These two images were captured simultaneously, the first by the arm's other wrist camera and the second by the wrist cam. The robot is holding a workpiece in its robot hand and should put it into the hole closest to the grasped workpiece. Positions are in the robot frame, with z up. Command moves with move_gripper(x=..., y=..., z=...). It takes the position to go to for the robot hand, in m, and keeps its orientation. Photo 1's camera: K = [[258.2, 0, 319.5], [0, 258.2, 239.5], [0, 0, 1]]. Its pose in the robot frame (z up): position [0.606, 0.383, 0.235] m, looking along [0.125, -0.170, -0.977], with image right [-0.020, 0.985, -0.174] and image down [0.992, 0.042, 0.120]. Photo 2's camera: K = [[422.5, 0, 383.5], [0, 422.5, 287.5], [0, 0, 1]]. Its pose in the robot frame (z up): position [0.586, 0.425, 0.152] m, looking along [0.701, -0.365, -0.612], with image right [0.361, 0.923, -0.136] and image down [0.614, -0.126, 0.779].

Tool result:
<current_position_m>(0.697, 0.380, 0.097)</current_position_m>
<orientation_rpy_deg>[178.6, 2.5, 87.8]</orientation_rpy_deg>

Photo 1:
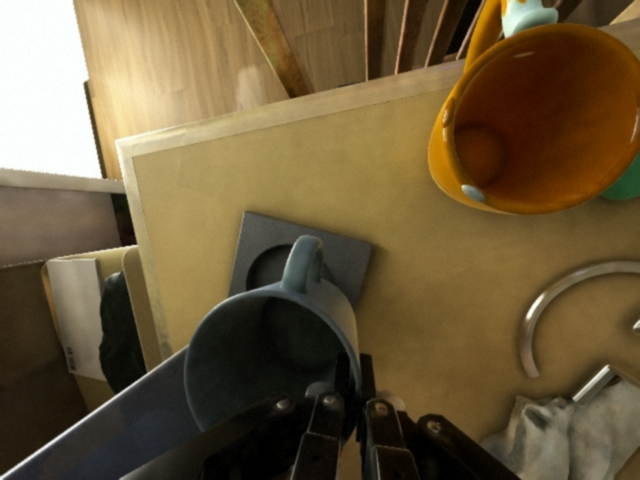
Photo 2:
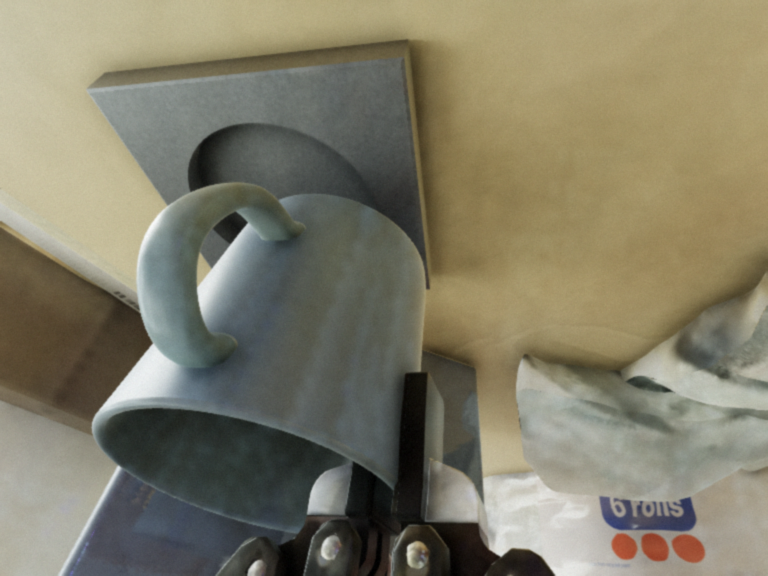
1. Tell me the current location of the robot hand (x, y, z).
(0.697, 0.380, 0.097)

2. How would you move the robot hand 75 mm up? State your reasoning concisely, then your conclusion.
Now at (0.697, 0.380, 0.097)
Move by (0.000, 0.000, 0.075)
x: 0.697 + 0.000 = 0.697
y: 0.380 + 0.000 = 0.380
z: 0.097 + 0.075 = 0.172
Answer: move_gripper(x=0.697, y=0.380, z=0.172)

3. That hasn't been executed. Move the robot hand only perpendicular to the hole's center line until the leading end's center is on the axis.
move_gripper(x=0.679, y=0.357, z=0.097)

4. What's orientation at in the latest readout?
[178.6, 2.5, 87.8]
